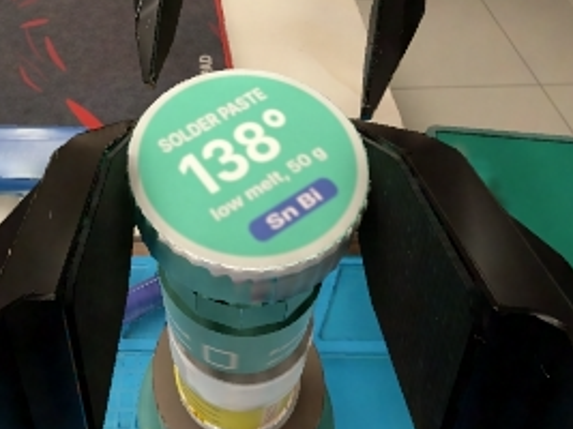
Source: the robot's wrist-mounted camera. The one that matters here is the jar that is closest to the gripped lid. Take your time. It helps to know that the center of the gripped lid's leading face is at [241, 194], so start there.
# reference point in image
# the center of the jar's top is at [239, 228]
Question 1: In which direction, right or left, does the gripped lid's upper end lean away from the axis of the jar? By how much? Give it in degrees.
right, 1 degree
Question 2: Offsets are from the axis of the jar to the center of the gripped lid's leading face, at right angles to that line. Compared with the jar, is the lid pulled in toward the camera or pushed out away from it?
Pulled in
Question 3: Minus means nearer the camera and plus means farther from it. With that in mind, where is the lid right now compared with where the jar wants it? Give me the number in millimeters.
-3.4 mm
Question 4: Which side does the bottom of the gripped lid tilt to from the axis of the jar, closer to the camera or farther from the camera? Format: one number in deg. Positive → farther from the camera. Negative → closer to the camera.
5
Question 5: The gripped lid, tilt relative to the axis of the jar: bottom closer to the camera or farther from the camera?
farther
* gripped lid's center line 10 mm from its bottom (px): [244, 162]
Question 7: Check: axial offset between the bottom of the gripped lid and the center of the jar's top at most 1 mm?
no
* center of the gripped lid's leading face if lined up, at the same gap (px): [242, 178]
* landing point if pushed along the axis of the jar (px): [239, 243]
